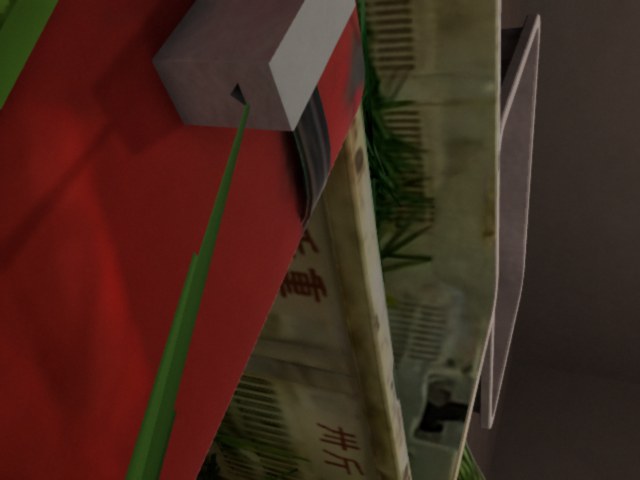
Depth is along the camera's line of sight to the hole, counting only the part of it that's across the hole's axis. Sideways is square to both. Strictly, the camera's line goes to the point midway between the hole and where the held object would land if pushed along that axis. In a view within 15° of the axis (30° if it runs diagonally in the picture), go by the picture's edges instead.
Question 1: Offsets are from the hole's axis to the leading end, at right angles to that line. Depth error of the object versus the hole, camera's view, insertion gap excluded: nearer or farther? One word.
nearer
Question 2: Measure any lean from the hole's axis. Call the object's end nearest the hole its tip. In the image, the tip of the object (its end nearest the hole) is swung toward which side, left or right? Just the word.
left
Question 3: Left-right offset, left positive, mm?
-2.8 mm
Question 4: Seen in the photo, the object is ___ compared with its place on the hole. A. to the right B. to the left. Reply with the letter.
A
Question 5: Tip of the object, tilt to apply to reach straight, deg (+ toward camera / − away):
8°
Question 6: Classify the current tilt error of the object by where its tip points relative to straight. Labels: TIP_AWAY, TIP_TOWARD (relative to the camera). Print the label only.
TIP_AWAY
